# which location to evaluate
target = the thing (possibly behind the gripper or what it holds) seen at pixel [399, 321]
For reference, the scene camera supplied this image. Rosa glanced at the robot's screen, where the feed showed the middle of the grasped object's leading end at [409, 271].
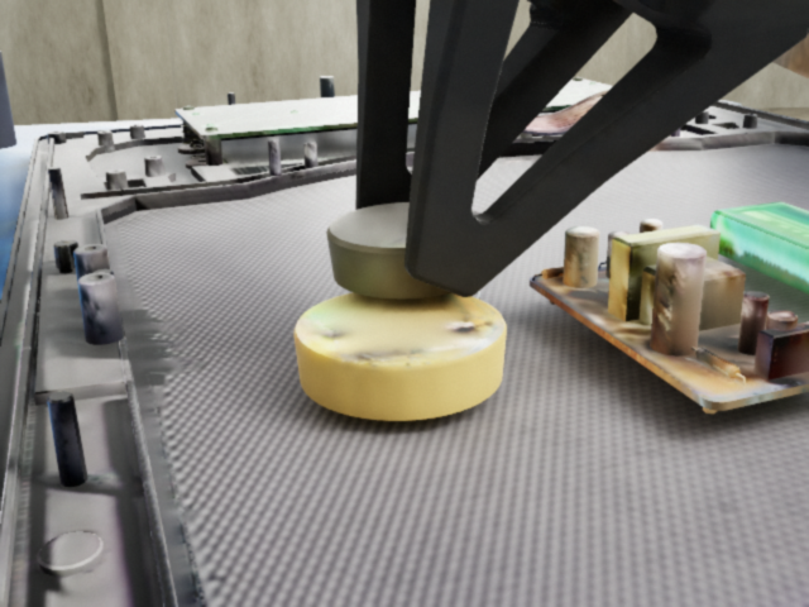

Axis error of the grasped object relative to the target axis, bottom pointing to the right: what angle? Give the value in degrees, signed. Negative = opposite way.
1
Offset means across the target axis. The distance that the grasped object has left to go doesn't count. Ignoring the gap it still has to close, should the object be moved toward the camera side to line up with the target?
Yes
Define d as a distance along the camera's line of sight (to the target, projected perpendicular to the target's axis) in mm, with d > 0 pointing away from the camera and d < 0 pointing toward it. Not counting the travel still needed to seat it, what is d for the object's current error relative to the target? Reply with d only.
21
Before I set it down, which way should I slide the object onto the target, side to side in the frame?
Left
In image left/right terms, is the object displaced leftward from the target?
No
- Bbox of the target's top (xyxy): [293, 285, 506, 366]
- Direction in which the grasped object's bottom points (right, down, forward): [0.04, 0.93, 0.37]
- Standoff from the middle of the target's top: 3 mm
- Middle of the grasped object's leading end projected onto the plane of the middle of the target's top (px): [409, 283]
